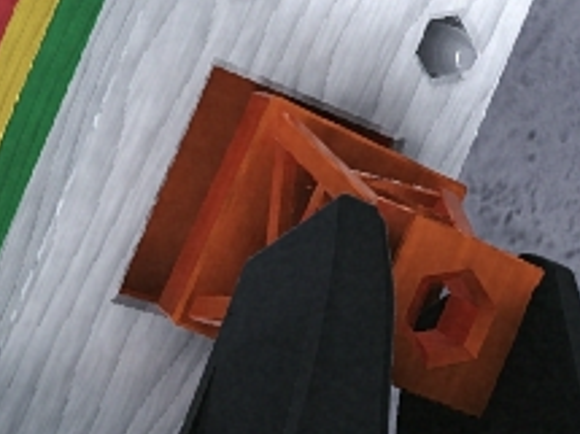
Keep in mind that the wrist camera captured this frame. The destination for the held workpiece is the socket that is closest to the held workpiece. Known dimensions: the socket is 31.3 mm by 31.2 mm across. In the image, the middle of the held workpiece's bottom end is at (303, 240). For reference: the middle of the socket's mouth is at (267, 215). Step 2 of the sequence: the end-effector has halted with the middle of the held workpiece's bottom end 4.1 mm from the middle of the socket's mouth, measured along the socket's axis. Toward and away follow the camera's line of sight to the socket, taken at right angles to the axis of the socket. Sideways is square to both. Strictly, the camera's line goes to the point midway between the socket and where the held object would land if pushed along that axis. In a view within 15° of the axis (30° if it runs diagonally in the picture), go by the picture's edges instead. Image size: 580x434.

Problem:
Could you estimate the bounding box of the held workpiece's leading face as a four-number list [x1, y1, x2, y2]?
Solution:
[153, 88, 442, 383]

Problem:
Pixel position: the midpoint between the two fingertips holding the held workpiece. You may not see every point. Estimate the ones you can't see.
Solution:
(418, 252)

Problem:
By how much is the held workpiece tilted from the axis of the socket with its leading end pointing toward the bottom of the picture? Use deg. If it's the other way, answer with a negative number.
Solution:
1

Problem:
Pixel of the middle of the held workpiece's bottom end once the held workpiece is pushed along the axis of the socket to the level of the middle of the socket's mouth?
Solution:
(288, 230)

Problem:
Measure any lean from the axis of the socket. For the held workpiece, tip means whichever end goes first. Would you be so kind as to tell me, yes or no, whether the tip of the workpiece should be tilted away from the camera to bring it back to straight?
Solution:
No

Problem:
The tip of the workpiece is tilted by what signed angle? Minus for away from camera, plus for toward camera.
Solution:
-13°

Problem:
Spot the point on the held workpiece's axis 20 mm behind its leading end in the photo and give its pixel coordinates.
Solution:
(365, 273)

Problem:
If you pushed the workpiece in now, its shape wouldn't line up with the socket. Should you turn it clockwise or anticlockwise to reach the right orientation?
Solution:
Turn it anticlockwise.

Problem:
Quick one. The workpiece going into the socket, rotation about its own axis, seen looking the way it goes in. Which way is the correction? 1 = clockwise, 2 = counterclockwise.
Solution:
2

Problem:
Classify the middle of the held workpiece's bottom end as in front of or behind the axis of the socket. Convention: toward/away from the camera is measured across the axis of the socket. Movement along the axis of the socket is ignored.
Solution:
Behind

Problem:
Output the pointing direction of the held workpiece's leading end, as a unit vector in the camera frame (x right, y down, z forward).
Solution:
[-0.39, -0.10, 0.92]

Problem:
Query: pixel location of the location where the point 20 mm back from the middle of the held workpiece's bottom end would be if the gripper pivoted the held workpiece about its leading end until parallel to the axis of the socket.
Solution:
(390, 293)
